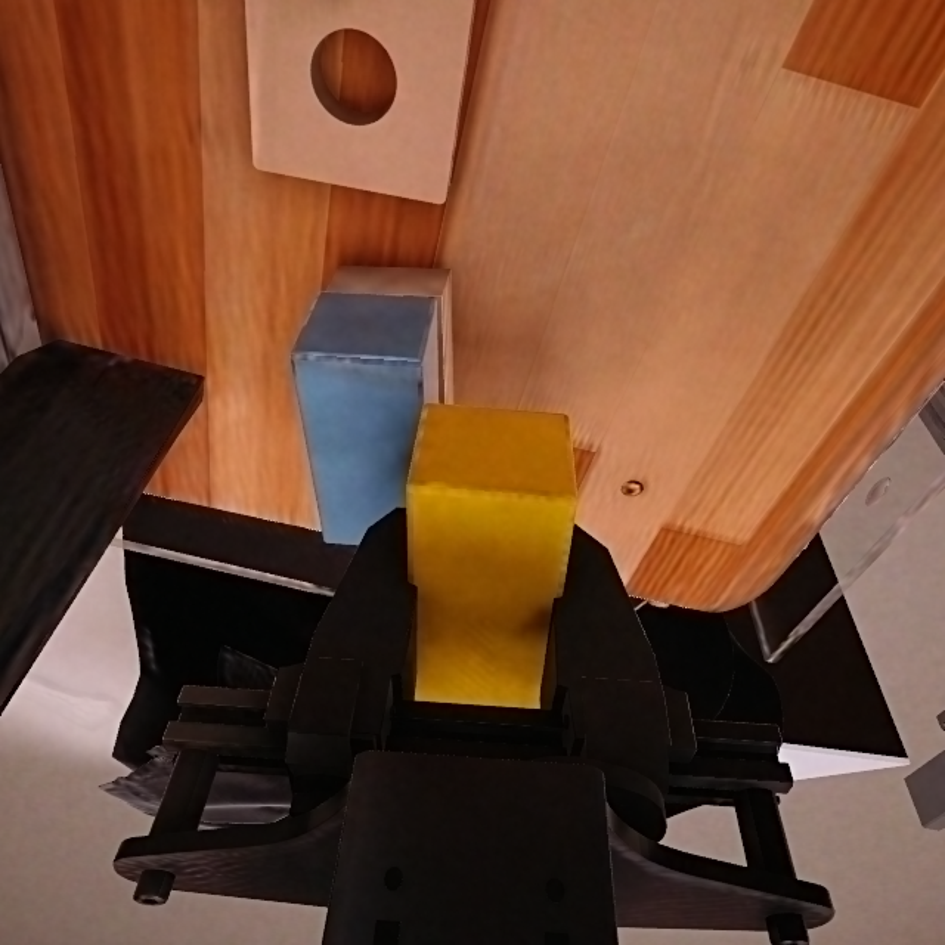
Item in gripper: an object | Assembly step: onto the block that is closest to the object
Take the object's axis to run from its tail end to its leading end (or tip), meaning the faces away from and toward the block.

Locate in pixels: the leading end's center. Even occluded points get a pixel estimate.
x=488, y=524
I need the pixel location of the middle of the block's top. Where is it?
x=366, y=464
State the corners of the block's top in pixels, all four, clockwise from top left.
x=286, y=353, x=423, y=361, x=429, y=552, x=322, y=545
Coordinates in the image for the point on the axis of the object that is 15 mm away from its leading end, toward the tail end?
x=485, y=570
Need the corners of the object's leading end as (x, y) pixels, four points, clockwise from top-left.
x=423, y=400, x=570, y=410, x=540, y=625, x=422, y=616
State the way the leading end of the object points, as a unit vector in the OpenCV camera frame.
[0.06, -0.56, 0.82]
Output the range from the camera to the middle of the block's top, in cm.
17.0 cm
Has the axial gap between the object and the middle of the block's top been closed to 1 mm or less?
No
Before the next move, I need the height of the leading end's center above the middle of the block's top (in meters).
0.016
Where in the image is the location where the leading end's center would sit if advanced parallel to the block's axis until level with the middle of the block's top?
x=492, y=474
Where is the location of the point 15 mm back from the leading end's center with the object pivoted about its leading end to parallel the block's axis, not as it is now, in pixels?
x=484, y=577
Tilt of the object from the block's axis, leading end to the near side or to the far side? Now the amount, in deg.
8° to the far side
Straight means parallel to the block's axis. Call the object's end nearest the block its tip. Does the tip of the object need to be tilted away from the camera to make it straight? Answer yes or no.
no
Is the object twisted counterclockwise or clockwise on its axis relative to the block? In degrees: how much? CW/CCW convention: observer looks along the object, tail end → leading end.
1° clockwise
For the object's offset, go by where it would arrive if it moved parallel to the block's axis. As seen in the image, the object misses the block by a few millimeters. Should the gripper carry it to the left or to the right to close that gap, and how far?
To the left, 30 mm
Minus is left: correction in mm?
-30 mm
